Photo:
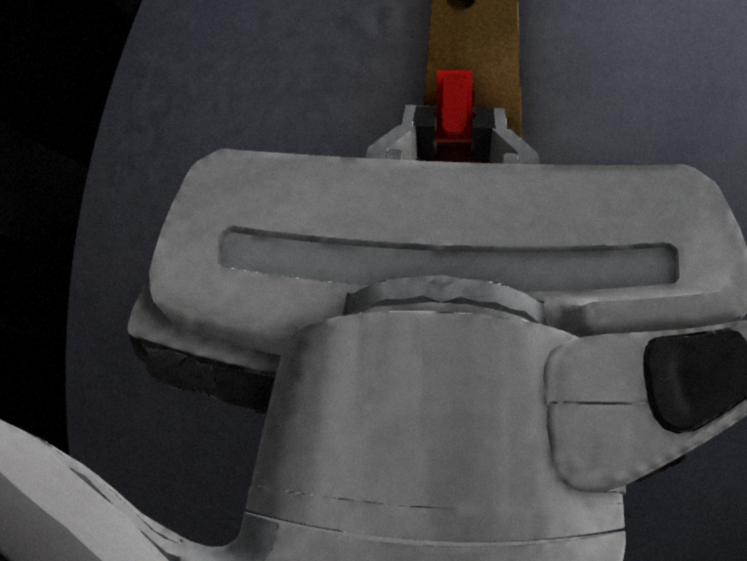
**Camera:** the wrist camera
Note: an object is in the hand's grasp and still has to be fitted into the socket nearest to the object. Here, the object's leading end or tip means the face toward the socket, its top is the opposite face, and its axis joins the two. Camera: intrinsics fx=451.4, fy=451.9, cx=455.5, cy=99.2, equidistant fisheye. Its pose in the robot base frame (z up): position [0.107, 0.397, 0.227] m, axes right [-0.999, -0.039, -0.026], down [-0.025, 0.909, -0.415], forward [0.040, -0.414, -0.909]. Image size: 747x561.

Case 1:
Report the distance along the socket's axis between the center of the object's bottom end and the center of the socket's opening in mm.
7 mm

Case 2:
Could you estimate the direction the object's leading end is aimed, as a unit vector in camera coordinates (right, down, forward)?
[0.01, 0.20, 0.98]

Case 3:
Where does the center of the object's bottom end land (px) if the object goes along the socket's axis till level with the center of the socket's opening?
[455, 114]

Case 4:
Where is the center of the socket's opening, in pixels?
[455, 113]

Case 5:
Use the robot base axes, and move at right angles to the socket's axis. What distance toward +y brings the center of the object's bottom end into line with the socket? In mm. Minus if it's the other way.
0

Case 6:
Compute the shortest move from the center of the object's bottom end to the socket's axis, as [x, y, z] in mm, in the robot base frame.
[-0.1, -0.4, 0.0]

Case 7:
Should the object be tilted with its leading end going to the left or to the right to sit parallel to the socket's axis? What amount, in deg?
0.0°

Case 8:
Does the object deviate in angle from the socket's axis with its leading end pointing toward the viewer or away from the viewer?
Away

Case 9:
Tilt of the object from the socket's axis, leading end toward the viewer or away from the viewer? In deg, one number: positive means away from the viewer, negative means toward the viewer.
12.8

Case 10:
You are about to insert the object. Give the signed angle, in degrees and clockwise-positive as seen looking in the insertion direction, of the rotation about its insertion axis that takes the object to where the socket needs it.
+1.9°

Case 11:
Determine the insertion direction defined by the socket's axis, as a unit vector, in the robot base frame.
[0.00, 0.00, -1.00]

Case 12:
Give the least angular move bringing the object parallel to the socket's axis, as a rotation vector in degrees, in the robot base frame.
[13, 1, 0]

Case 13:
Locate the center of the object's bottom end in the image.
[454, 108]

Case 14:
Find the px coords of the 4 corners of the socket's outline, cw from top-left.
[439, 82], [474, 83], [472, 146], [435, 145]
